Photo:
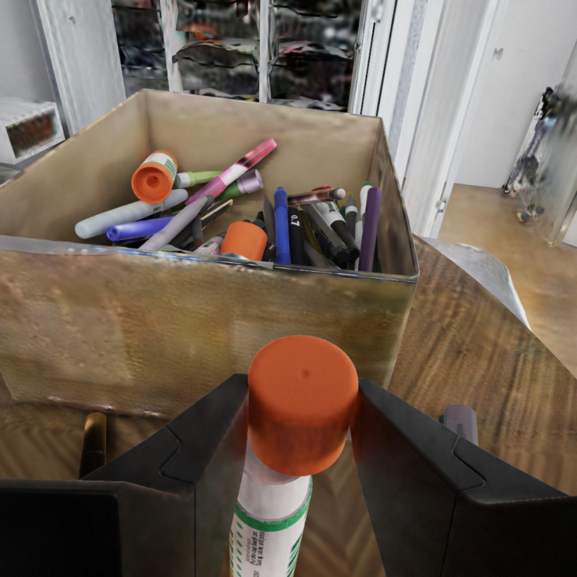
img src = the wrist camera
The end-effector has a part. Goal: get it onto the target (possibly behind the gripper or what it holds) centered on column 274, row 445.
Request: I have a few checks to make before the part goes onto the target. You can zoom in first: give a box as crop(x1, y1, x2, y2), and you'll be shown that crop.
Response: crop(140, 327, 390, 577)
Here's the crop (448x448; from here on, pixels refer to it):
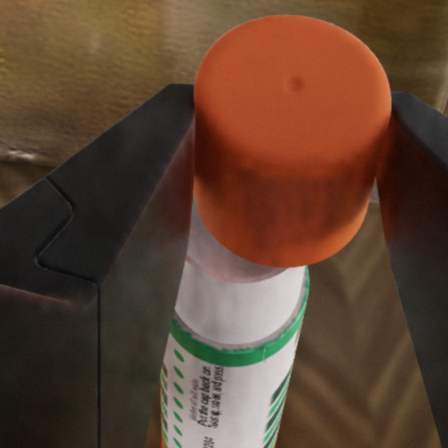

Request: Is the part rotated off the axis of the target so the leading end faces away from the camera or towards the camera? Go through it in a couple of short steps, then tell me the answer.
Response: Leading end at (281, 182)
20 mm back along its center line: (291, 97)
If it were straight, that would be at (294, 93)
The difference has a component of 4.4 px towards the camera
At about 5.96 px/mm, that's 4.4 / 5.96 = 0.7 mm
Its rear end leans asin(0.7 / 20) = 2° that way, so its leading end points away from the camera
Answer: away

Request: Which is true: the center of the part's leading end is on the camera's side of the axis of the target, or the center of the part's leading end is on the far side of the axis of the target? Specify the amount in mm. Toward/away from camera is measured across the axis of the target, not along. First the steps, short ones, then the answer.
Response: Leading end at (281, 182), target at (240, 212)
Gap along the axis ≈ 10.7 mm
Pushed straight on, it lands at (275, 223)
Its miss has a component of 6.0 px towards the camera
Scale that way ≈ 5.81 px/mm
Offset = 6.0 / 5.81 = 1.0 mm
Answer: 1.0 mm to the camera's side
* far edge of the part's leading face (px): (288, 111)
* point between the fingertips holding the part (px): (284, 124)
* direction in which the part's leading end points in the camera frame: [-0.06, 0.76, 0.64]
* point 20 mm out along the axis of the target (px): (248, 132)
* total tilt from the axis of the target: 2°
